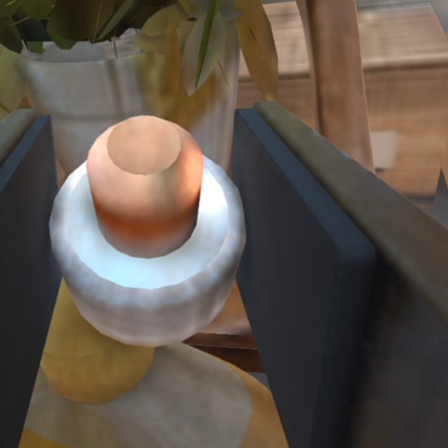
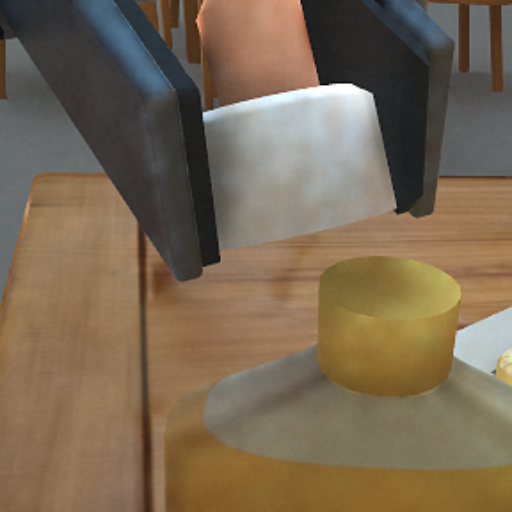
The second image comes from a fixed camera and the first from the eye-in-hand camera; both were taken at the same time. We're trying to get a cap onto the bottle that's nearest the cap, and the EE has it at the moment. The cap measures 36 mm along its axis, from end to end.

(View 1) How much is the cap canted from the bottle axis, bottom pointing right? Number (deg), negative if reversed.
-2

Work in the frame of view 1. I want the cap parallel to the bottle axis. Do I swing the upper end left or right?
Left
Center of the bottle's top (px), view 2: [390, 285]
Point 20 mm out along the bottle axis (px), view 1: [56, 233]

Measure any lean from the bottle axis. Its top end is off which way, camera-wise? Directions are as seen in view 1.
Toward the camera.
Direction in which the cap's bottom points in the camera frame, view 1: [0.04, 0.47, 0.88]

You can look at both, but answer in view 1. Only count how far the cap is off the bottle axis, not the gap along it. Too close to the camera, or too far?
Too close.

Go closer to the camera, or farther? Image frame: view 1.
Farther.
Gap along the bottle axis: 11.6 mm
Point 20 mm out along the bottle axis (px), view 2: [400, 173]
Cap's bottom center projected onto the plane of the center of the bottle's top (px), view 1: [158, 307]
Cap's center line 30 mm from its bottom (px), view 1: [145, 172]

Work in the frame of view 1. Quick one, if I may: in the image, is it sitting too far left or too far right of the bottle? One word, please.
right

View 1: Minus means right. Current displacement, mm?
-14.8 mm
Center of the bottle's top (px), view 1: [82, 307]
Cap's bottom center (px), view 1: [149, 264]
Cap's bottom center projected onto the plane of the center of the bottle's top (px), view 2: [302, 293]
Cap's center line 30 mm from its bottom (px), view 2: [252, 25]
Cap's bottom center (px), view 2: [303, 227]

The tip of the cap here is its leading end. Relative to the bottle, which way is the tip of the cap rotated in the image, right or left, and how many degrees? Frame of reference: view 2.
Right, 16 degrees

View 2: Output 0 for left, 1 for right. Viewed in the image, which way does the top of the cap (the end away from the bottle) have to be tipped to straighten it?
1
